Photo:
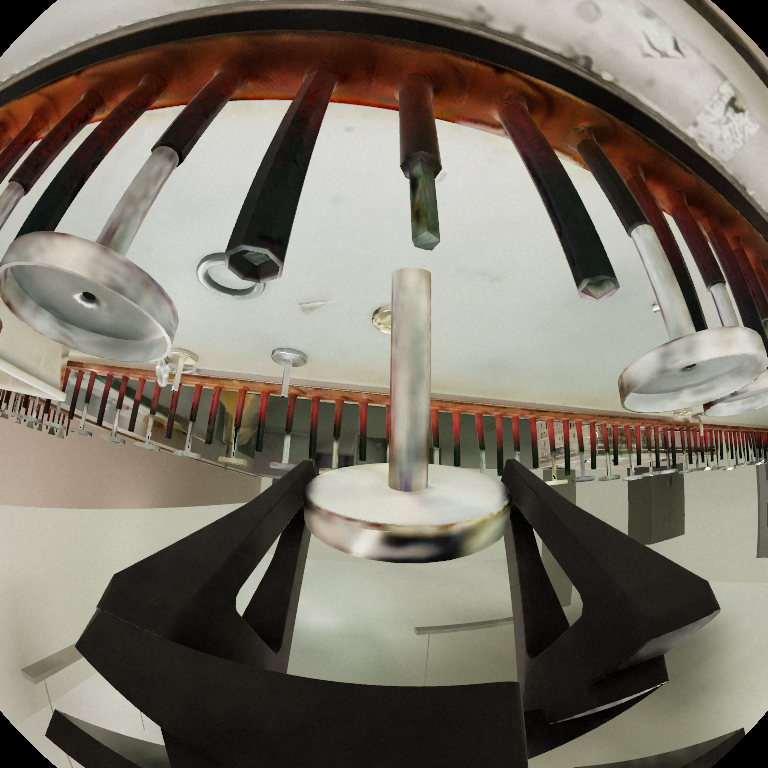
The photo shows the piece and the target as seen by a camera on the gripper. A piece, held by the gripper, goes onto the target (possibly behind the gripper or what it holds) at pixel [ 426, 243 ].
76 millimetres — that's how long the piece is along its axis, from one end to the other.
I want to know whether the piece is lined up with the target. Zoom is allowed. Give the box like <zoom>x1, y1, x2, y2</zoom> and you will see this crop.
<zoom>340, 200, 540, 400</zoom>
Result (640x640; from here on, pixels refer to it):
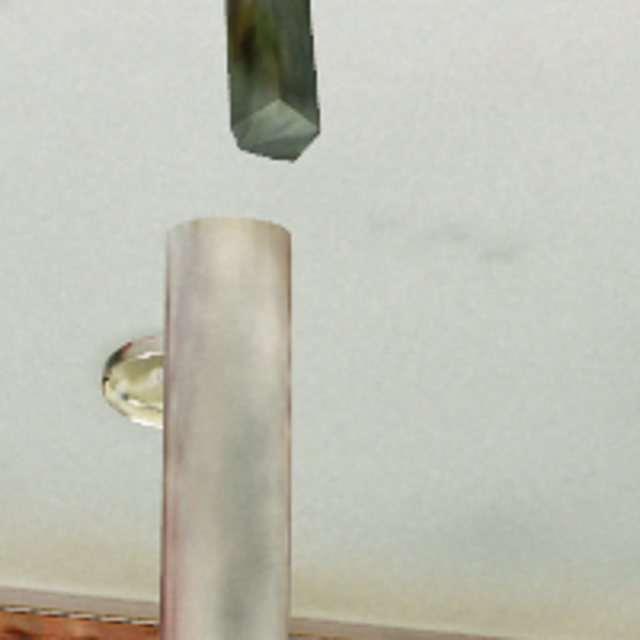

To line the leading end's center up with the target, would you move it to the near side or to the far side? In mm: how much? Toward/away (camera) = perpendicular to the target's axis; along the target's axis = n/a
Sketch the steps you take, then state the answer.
Leading end at (228, 236), target at (275, 137)
Gap along the axis ≈ 7.5 mm
Pushed straight on, it lands at (229, 179)
Its miss has a component of 41.8 px to the far side
Scale that way ≈ 6.46 px/mm
Offset = 41.8 / 6.46 = 6.5 mm
=> Near side, 6.5 mm

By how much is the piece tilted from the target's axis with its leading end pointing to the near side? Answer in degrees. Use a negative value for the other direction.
20
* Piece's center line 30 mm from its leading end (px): (225, 540)
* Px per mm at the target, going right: 10.3
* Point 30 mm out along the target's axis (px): (277, 406)
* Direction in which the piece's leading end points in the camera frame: [0.02, -1.00, -0.01]
